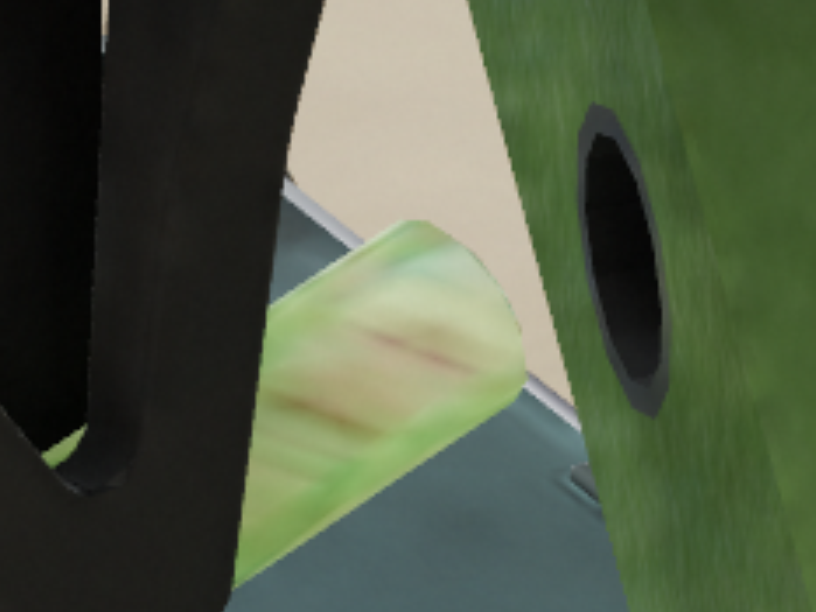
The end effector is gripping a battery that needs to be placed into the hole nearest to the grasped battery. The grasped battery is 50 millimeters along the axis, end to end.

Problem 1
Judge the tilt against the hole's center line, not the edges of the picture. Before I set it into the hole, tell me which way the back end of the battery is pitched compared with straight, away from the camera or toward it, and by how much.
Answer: Toward the camera by 14°

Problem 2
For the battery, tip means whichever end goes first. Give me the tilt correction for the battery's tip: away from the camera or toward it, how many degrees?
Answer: Toward the camera, 14°

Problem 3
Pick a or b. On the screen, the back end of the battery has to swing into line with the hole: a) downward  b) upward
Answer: b

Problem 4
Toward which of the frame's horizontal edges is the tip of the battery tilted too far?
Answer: Toward the top edge

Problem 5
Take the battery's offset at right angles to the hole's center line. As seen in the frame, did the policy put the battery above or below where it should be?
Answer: Below

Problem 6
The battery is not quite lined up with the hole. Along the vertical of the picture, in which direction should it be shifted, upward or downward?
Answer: Upward

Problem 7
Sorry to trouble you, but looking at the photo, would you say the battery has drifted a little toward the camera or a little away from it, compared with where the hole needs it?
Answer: away

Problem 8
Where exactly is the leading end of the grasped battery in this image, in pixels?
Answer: (468, 302)

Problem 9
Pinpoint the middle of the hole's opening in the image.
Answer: (623, 260)

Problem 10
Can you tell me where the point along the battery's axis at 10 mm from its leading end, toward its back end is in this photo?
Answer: (352, 379)

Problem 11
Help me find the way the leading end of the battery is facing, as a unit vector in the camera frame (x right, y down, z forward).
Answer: [0.75, -0.51, 0.43]

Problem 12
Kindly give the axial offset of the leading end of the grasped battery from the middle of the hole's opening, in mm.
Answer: 9.6

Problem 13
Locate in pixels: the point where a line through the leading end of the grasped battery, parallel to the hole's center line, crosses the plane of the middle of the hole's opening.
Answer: (609, 277)

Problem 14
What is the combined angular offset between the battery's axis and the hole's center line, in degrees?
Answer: 25
